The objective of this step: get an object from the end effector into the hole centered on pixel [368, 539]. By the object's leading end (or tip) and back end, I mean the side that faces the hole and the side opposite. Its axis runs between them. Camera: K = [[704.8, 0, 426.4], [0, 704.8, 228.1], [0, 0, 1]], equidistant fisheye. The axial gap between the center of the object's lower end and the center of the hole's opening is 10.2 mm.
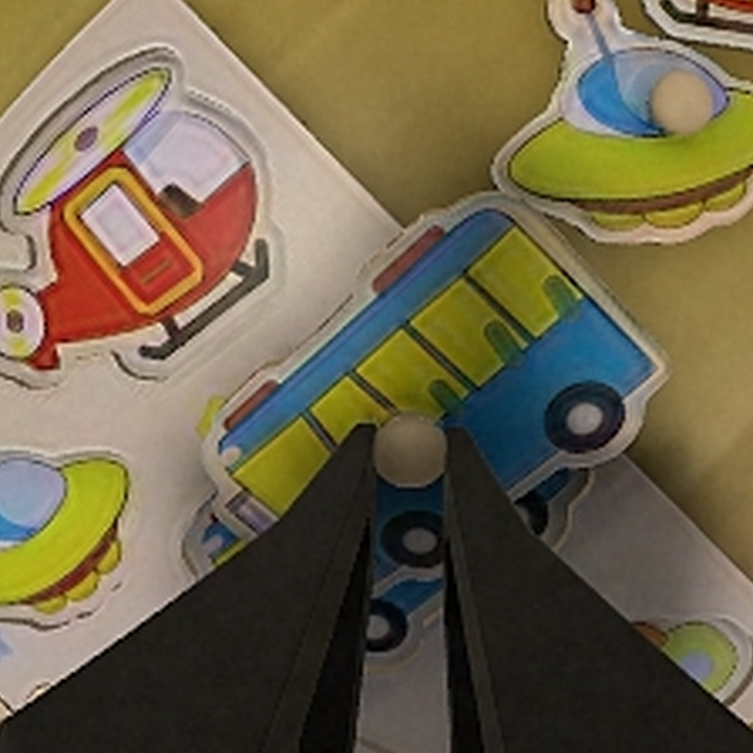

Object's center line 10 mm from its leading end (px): (413, 460)
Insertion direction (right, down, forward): [0.01, 0.03, 1.00]
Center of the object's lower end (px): (415, 428)
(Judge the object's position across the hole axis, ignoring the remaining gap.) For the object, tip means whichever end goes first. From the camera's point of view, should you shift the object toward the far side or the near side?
The far side
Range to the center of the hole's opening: 13.8 cm
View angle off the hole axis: 24°
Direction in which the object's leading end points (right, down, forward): [0.02, -0.23, 0.97]
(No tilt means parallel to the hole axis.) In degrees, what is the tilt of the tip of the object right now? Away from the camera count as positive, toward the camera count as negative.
-15°
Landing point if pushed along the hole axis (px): (416, 414)
